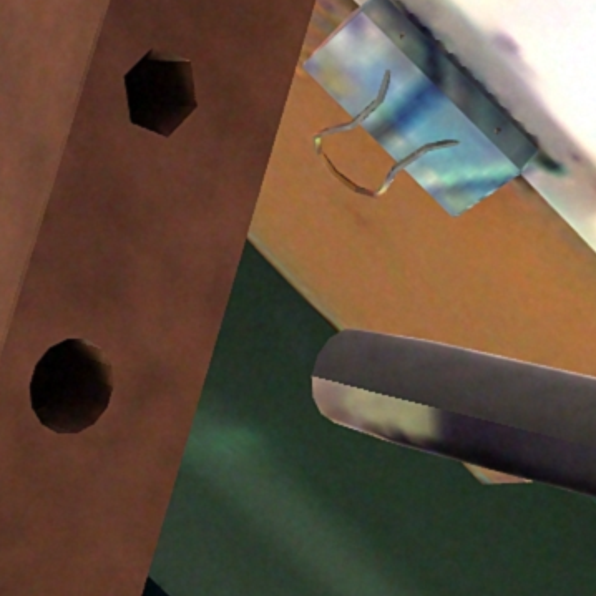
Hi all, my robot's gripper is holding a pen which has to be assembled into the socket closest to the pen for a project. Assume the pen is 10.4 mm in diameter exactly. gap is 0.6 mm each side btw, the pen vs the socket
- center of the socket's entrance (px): (72, 386)
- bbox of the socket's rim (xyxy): [29, 338, 113, 433]
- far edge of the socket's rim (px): (111, 396)
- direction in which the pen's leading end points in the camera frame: [-0.64, -0.08, 0.76]
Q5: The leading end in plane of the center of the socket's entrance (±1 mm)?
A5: no
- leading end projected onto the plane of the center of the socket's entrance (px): (109, 316)
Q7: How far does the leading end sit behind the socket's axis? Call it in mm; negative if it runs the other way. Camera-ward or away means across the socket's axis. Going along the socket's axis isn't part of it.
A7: 2.2
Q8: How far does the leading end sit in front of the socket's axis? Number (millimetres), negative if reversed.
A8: -2.2
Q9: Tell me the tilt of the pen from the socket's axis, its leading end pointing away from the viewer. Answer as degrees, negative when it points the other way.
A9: -3
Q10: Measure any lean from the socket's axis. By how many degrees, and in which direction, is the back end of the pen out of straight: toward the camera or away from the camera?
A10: 3°, away from the camera
